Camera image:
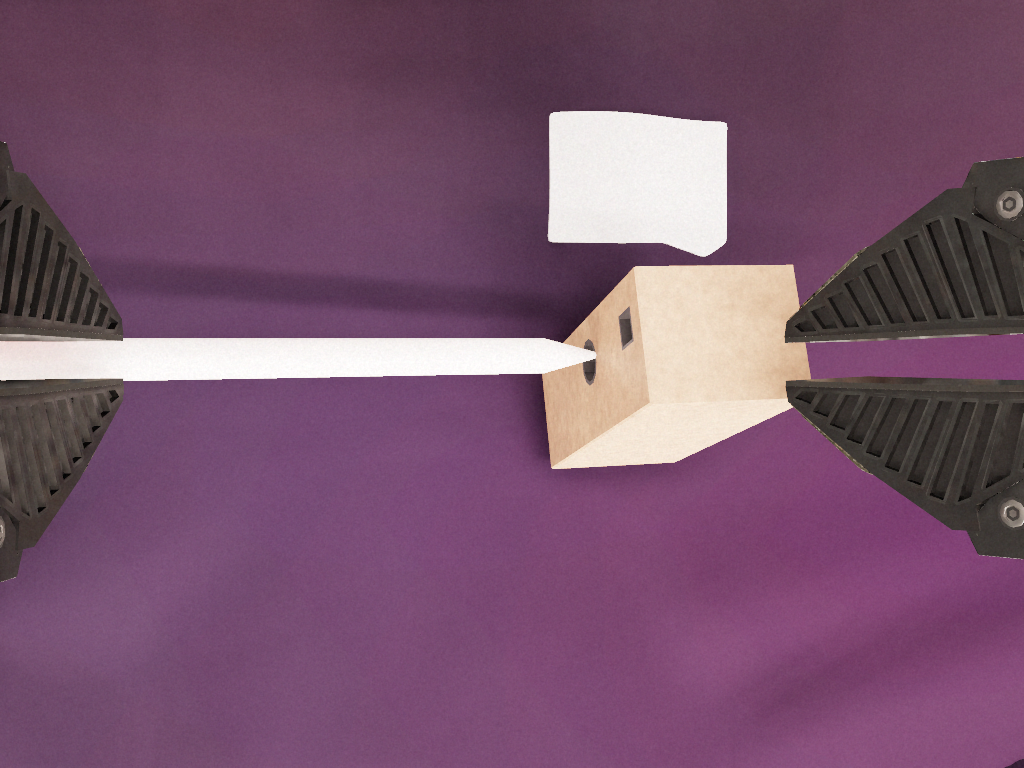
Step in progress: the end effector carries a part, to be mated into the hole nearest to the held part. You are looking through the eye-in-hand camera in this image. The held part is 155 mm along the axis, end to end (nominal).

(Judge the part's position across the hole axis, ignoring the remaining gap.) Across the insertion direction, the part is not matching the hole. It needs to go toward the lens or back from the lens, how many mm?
Back from the lens, 6.5 mm.
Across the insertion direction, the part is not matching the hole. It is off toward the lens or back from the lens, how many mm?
Toward the lens, 6.5 mm.
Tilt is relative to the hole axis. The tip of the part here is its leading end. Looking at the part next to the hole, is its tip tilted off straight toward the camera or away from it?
Its tip is tilted off away from the camera.
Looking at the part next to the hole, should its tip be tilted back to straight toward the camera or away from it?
Its tip should be tilted back toward the camera.
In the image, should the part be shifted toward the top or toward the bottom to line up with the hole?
Toward the bottom
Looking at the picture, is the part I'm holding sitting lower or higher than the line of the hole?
higher
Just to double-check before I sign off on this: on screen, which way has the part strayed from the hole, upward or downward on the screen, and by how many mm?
Upward, 1.8 mm
